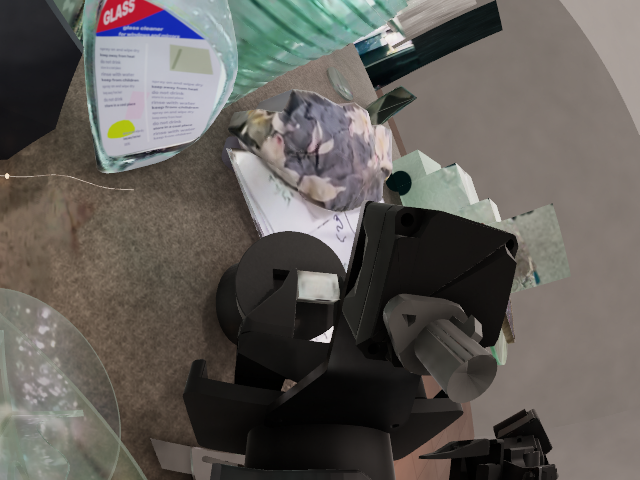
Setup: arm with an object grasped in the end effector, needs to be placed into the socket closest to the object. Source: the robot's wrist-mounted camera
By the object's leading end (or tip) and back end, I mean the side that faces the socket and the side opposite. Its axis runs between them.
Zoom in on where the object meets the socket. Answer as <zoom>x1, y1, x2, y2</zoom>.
<zoom>250, 210, 400, 360</zoom>
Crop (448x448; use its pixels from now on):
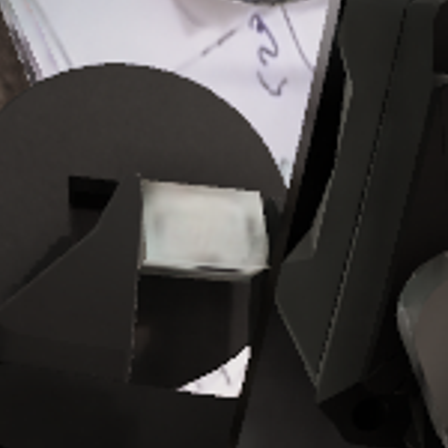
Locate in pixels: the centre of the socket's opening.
(128, 218)
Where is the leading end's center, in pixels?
(190, 242)
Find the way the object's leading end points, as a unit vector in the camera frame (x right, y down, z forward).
[-0.20, 0.37, 0.91]
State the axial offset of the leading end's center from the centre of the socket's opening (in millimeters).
7.3
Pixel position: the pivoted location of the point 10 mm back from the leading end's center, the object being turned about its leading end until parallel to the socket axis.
(200, 230)
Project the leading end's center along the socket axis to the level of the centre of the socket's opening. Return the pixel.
(183, 250)
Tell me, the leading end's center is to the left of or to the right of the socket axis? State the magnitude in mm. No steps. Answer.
12.3 mm right
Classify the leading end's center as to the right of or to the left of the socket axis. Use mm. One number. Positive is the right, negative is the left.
12.3
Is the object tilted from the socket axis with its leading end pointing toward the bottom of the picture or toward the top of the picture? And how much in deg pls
2 deg up
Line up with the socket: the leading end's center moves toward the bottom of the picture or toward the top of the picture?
Up
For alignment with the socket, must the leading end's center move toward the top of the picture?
Yes
